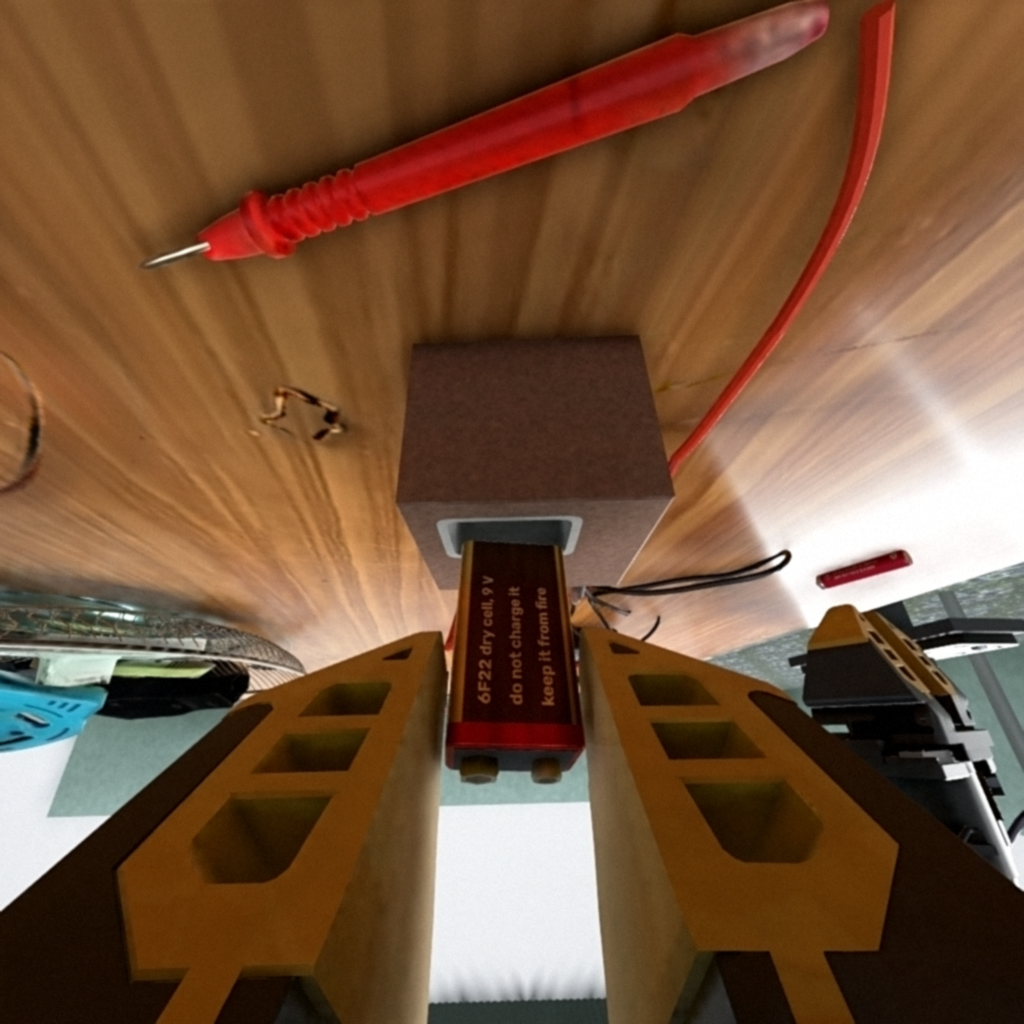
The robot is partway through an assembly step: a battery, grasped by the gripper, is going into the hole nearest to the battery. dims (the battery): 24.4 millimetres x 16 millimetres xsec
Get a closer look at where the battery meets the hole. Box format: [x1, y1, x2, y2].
[330, 500, 680, 850]
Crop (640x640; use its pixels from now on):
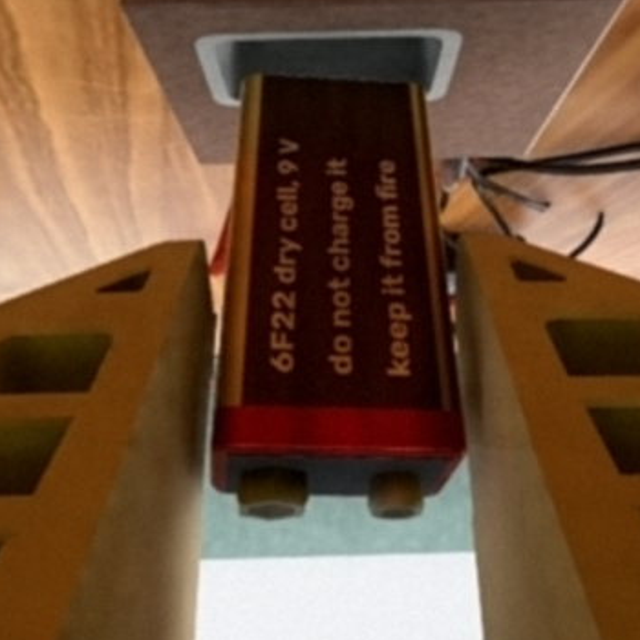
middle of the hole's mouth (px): [329, 71]
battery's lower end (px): [329, 111]
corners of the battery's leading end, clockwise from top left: [242, 68], [428, 79], [408, 149], [239, 141]
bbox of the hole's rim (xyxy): [210, 34, 445, 102]
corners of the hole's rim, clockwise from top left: [210, 40], [445, 34], [429, 97], [230, 102]
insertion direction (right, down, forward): [-0.03, -0.89, 0.46]
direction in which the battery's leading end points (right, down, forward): [-0.01, -0.72, 0.70]
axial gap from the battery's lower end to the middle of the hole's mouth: 3.3 mm
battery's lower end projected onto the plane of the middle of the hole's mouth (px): [329, 89]
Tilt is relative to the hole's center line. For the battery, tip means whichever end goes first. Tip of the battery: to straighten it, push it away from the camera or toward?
Toward
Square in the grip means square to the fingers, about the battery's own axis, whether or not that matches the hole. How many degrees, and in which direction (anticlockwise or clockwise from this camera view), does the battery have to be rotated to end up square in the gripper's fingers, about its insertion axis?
7°, anticlockwise
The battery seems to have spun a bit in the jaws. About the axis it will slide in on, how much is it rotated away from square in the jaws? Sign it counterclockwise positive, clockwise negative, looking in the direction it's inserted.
-7°
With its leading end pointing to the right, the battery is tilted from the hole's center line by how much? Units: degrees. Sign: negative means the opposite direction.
1
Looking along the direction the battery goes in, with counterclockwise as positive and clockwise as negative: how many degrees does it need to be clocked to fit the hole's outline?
6°
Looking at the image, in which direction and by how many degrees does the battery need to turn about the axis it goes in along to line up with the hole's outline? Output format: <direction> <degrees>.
counterclockwise 6
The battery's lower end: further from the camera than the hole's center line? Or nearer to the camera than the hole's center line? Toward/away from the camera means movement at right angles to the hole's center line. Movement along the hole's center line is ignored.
further
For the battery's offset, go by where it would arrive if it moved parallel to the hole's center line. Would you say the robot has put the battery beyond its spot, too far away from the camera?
Yes
